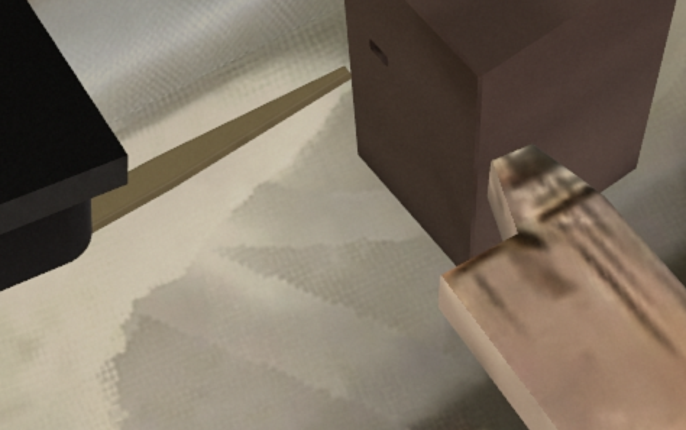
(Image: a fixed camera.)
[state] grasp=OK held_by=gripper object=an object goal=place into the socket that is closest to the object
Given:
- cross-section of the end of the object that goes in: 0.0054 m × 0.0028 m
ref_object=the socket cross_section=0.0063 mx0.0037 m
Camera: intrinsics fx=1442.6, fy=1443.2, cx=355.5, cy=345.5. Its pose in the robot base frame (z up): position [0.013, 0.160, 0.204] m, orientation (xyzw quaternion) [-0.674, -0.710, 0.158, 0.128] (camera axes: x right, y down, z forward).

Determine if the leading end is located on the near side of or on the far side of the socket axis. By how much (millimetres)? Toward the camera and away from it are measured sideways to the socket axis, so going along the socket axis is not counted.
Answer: near side, 4.6 mm

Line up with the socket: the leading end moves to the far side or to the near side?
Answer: far side

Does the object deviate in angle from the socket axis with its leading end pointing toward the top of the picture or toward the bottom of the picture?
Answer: down

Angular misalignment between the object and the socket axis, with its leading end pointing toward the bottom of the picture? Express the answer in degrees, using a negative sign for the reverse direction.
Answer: 4

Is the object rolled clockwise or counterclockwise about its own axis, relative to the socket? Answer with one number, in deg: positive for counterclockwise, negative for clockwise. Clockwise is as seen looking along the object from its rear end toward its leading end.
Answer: 1

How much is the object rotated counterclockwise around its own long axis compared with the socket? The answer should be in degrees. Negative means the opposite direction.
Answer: 1

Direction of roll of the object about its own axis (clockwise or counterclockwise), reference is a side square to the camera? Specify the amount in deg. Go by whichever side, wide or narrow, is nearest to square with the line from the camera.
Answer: counterclockwise, 33°

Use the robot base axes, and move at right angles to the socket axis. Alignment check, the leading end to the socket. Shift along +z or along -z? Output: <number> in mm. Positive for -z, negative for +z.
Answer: 4.0

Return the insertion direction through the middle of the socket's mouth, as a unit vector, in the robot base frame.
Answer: [-0.64, 0.77, 0.00]

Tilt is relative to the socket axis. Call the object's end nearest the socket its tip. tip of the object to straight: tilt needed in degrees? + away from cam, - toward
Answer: +2°

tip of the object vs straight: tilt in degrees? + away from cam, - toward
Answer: -2°
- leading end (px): [348, 72]
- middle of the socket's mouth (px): [378, 53]
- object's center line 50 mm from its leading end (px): [127, 193]
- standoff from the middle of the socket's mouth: 9.1 mm
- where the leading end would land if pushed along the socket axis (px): [385, 48]
